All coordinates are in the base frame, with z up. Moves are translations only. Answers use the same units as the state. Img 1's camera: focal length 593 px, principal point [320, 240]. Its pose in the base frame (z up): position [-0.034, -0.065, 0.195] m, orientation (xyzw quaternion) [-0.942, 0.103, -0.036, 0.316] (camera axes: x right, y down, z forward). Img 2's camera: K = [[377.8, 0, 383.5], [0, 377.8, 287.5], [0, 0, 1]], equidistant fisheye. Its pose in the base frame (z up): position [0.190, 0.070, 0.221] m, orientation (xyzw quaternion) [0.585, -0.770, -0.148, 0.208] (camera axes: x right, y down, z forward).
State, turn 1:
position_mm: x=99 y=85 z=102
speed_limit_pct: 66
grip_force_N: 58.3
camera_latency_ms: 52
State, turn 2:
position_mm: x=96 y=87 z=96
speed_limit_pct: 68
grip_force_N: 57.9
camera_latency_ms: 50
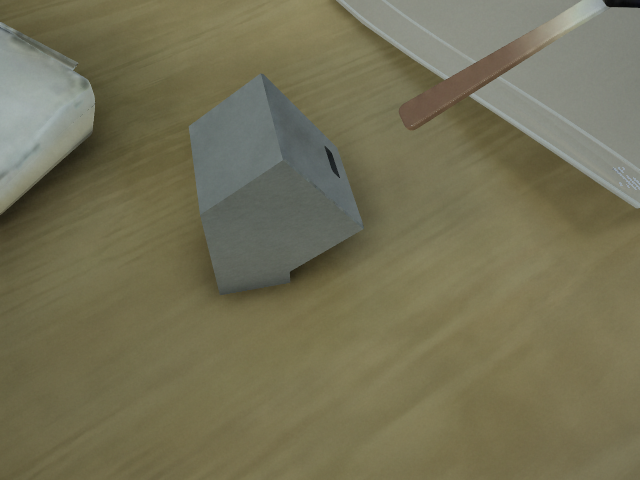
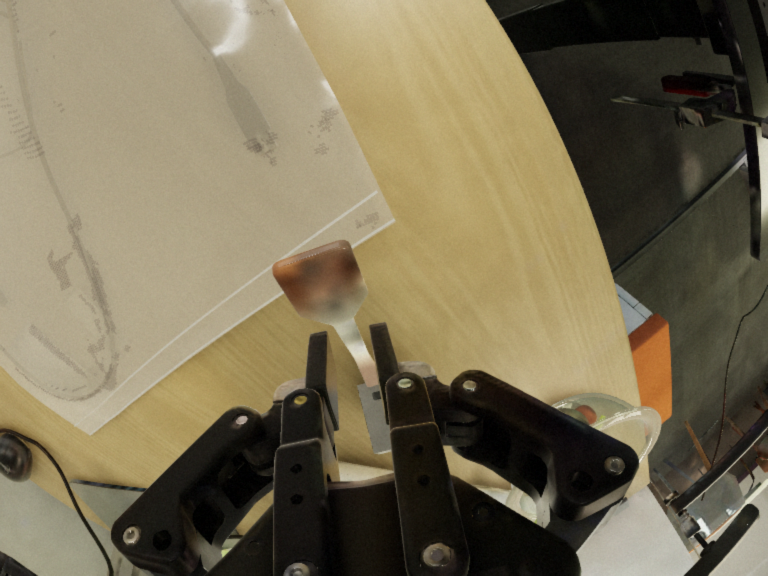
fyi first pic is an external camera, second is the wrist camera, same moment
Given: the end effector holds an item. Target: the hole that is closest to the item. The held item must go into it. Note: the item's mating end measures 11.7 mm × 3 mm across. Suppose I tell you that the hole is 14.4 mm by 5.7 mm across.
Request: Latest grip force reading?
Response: 57.9 N

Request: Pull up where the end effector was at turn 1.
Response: x=99 y=85 z=102
